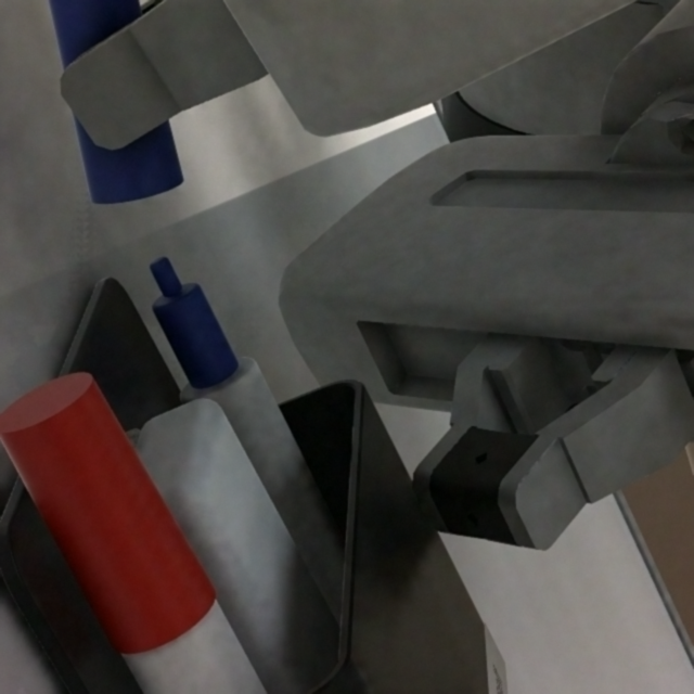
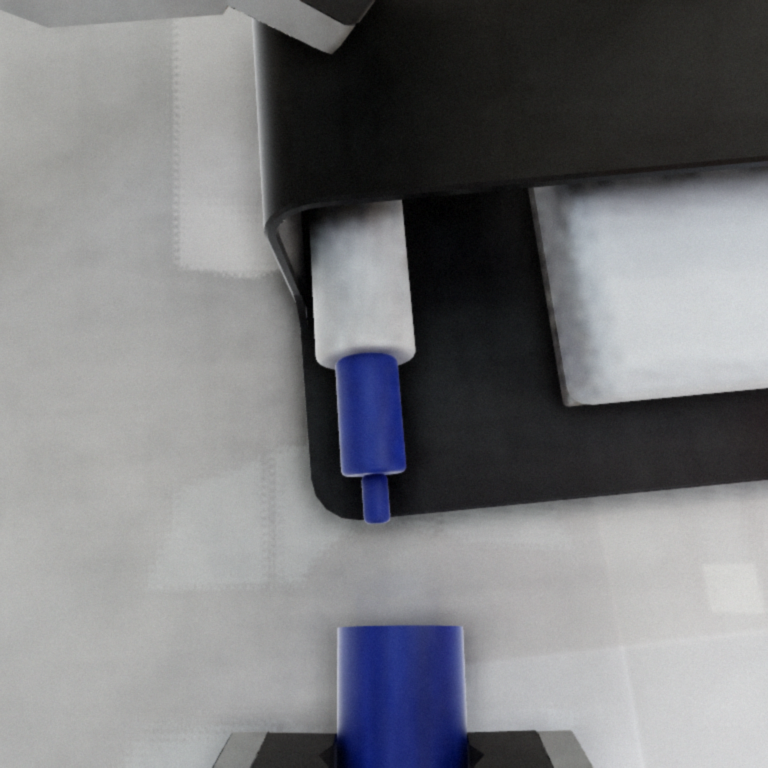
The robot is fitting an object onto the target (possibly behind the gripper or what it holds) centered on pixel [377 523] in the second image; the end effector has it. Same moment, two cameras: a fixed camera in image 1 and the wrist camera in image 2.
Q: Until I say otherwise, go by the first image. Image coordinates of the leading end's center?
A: [137, 189]

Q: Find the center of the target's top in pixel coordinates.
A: [157, 260]

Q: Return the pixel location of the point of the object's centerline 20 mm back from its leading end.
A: [114, 92]

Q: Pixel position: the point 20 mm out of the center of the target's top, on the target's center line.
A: [111, 174]

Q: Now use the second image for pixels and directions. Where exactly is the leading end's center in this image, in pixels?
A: [400, 627]

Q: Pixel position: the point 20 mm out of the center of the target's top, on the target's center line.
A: [388, 654]

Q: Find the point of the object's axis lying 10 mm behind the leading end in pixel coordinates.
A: [401, 703]

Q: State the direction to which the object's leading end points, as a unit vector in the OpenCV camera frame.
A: [-0.01, -0.90, 0.43]

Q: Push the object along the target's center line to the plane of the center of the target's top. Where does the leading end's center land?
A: [390, 523]

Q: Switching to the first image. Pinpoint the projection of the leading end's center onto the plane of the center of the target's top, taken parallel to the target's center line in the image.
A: [172, 256]

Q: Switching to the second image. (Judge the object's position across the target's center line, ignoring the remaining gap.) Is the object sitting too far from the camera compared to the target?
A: No

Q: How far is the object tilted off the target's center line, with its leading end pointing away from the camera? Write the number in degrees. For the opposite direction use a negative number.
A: 14

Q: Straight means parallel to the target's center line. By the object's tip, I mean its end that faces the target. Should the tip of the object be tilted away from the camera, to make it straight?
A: No

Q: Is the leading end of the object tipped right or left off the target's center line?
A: Right

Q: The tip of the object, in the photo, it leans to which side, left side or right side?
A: right

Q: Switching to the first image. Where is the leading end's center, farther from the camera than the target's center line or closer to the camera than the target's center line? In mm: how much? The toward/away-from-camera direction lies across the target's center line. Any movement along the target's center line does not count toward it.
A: 3.1 mm closer
